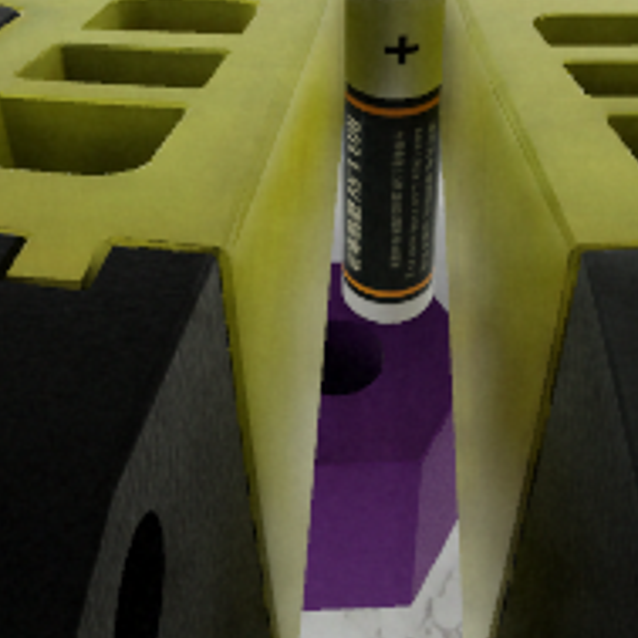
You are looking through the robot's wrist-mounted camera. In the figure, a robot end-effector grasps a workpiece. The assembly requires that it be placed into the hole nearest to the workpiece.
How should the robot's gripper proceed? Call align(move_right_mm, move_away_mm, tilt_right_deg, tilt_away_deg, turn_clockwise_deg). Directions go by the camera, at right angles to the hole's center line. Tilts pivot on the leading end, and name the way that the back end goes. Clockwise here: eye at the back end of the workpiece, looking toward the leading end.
align(-6.0, -0.6, -1, -5, 0)
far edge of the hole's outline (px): (337, 319)
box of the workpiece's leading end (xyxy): [342, 262, 432, 327]
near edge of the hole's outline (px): (337, 395)
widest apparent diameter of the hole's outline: 95 px
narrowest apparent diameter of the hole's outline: 76 px
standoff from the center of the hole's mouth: 12.1 mm
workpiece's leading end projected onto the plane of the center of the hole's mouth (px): (386, 351)
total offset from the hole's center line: 6.1 mm
